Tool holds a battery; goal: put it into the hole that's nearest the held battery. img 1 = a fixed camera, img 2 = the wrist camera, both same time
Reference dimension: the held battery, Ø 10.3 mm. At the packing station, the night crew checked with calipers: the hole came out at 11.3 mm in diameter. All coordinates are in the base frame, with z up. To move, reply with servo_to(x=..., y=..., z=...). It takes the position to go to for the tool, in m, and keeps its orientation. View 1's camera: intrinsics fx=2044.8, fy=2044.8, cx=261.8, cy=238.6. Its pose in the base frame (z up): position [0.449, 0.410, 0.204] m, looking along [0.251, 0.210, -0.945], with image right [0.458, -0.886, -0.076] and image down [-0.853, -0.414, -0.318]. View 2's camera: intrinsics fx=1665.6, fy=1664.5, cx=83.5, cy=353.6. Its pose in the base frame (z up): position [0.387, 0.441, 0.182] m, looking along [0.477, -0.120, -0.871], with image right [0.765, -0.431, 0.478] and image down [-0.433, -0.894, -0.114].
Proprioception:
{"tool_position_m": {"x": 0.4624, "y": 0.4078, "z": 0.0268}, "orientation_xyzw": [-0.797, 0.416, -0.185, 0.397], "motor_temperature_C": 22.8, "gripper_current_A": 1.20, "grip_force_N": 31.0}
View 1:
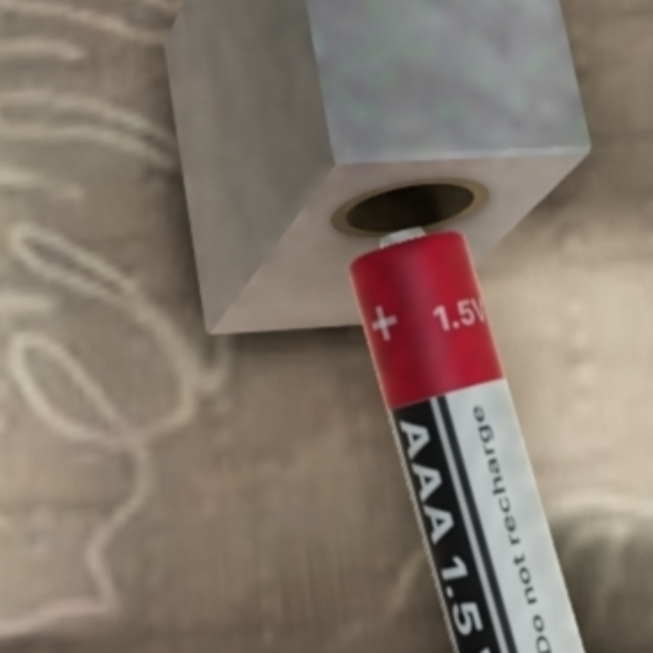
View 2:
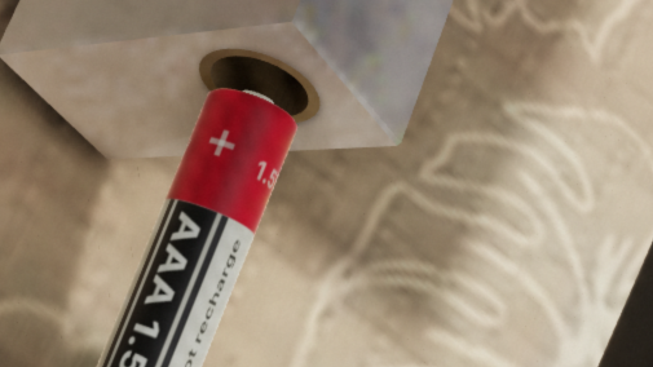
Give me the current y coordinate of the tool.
0.4078
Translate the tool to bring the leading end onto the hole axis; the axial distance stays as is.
servo_to(x=0.4632, y=0.4067, z=0.0232)
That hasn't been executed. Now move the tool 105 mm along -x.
servo_to(x=0.3574, y=0.4078, z=0.0268)
